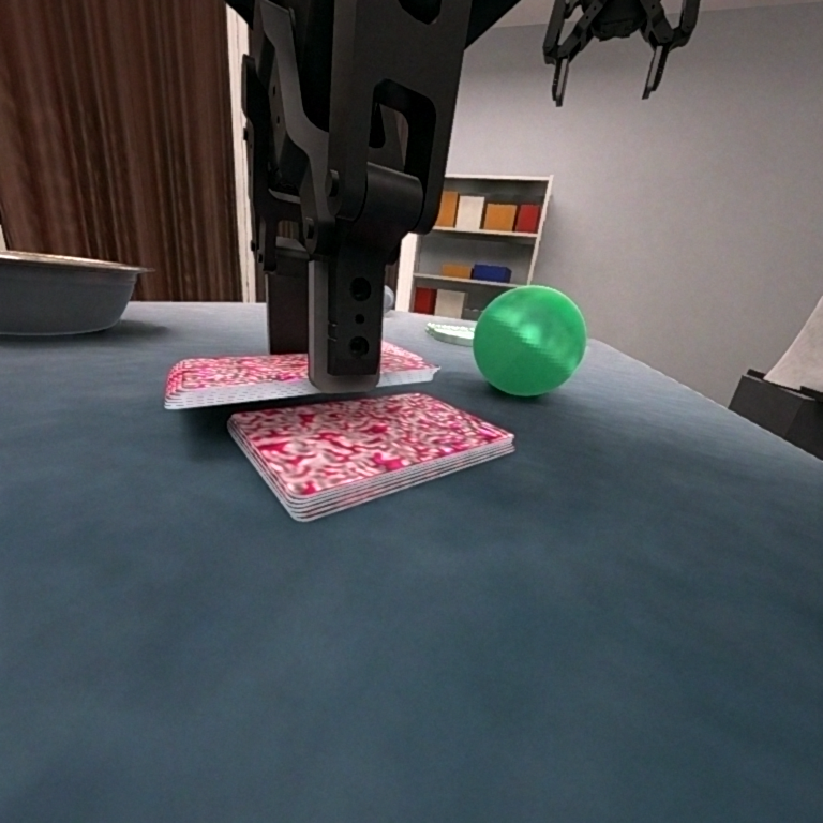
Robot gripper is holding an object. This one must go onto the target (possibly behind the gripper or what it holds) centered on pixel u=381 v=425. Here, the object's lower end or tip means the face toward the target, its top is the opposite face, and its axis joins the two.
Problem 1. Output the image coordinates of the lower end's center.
(302, 376)
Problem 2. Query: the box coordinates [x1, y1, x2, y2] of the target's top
[226, 392, 519, 500]
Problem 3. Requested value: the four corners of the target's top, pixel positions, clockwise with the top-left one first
(226, 414), (420, 392), (519, 435), (293, 500)
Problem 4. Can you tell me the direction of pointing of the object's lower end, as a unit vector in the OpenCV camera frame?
[-0.02, 0.96, 0.29]
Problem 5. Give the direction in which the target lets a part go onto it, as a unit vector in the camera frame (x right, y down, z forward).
[-0.12, 0.94, 0.33]
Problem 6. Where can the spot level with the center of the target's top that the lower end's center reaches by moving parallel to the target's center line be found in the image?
(301, 402)
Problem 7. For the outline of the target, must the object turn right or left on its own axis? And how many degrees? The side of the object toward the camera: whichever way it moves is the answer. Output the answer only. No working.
Right, 7°
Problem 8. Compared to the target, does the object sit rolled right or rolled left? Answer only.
Left
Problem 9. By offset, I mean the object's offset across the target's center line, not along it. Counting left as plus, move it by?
-30 mm
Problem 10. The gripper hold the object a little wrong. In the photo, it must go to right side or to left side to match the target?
Right side
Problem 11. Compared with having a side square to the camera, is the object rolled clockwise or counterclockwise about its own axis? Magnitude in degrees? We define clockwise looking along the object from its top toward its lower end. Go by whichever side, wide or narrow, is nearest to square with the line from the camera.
Counterclockwise, 15°
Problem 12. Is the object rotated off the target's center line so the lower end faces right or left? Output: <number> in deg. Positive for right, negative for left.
+5
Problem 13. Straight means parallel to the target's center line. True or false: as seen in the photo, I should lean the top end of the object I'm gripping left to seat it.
False
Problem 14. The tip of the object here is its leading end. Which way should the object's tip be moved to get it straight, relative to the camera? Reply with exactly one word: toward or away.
away
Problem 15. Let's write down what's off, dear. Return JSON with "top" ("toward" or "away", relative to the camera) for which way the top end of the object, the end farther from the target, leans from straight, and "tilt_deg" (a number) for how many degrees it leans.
{"top": "away", "tilt_deg": 3}
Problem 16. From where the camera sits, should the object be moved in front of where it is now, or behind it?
in front
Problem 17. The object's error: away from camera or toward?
Away from the camera.
